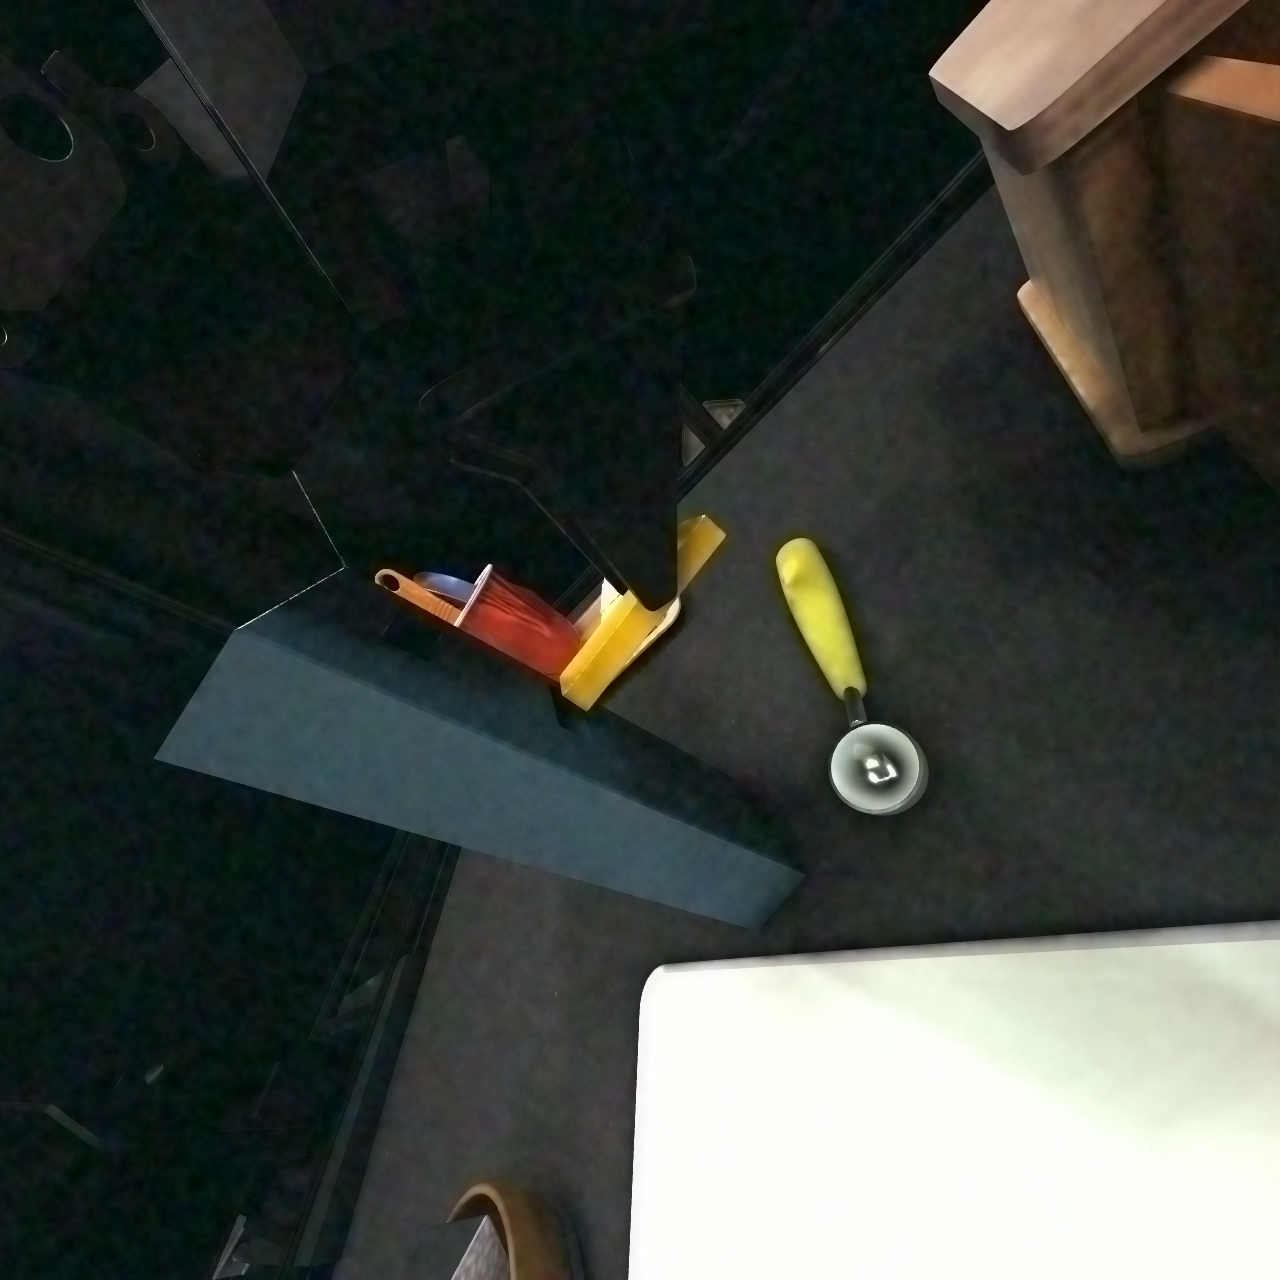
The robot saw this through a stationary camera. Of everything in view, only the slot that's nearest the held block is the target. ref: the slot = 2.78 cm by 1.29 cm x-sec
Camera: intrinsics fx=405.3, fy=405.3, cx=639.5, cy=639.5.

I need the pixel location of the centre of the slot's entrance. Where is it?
[569, 711]

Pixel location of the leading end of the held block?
[571, 694]

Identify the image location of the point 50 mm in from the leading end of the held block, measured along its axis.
[658, 583]

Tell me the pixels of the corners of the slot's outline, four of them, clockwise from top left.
[548, 683], [578, 699], [594, 742], [559, 725]

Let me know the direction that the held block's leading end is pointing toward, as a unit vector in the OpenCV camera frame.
[-0.62, 0.79, 0.01]

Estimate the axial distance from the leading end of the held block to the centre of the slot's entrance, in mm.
1.5 mm

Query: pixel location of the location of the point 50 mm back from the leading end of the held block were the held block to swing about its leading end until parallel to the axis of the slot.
[656, 580]

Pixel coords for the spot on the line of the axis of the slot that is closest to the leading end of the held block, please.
[572, 707]

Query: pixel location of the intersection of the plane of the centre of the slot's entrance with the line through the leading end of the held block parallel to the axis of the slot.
[568, 697]

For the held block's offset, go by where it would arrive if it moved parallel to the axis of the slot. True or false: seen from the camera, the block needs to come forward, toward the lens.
True

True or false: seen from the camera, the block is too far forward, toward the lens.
False

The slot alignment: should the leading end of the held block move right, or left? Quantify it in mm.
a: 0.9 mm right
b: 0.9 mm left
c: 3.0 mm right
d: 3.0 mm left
c

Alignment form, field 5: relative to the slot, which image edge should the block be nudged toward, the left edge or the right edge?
Right edge

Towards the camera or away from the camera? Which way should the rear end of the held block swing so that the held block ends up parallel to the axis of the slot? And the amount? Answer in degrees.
Towards, 5 degrees

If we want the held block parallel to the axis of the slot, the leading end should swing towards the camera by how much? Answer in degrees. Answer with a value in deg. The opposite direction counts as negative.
-5

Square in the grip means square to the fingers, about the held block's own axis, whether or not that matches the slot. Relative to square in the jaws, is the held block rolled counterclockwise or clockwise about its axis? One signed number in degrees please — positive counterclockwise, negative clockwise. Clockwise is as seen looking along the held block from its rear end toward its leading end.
-9

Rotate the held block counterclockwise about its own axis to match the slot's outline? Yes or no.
Yes

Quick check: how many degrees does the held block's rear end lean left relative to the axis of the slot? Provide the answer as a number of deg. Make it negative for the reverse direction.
-1

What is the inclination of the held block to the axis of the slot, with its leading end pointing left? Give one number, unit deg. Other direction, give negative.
1

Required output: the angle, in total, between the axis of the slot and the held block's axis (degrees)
5 degrees
